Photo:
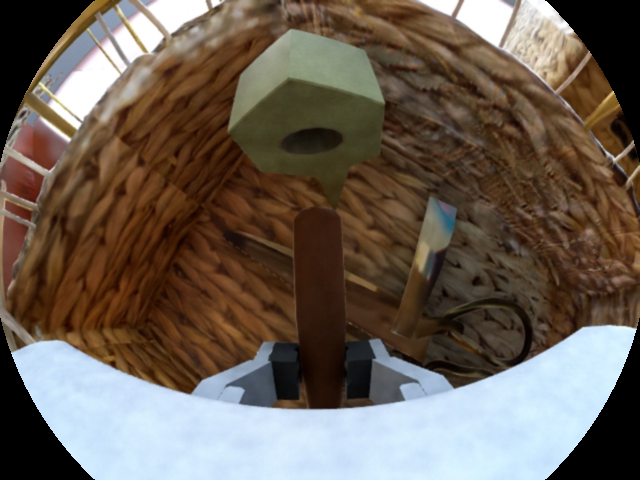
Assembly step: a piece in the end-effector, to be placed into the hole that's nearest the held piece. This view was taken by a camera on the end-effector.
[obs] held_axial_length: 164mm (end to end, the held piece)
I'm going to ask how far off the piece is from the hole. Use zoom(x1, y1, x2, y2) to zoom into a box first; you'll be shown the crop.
zoom(120, 60, 510, 450)
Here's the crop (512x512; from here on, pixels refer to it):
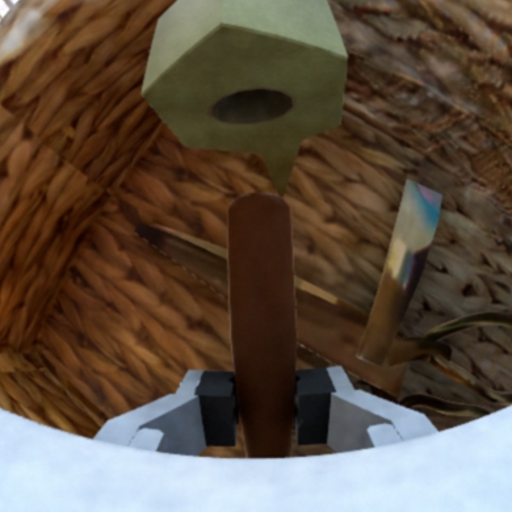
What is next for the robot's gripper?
Tilt the piece's rear end 15 degrees towards the camera, pivoting on its leading end. Move the piece 4.3 mm towards the camera. Then push it straight in.
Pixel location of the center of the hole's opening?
(250, 107)
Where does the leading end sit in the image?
(257, 194)
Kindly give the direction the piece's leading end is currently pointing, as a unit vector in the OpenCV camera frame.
[-0.03, -1.00, -0.04]
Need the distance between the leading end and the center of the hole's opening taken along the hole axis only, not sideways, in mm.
24.7
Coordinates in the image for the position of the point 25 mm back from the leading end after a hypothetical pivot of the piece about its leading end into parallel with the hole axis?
(264, 292)
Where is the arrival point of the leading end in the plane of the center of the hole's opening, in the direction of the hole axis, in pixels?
(252, 116)
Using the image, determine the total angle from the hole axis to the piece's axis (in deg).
15
